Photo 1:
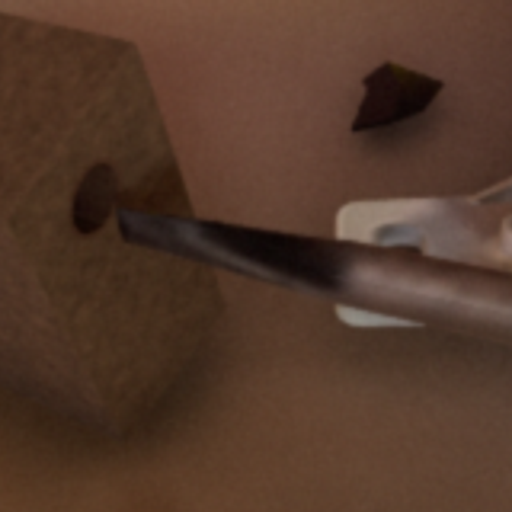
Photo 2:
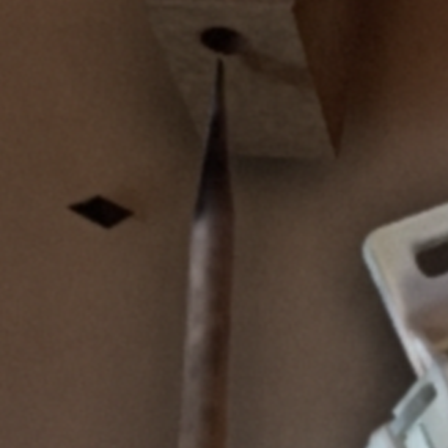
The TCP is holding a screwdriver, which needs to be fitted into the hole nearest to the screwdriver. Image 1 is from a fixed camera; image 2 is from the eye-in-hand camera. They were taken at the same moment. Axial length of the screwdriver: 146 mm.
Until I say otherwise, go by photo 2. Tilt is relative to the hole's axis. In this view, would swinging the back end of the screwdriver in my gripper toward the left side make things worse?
No
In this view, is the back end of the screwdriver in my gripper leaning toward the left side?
No
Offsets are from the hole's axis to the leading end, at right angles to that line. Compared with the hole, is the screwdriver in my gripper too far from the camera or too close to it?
It's too far from the camera.
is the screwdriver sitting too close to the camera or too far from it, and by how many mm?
too far from the camera, 2 mm
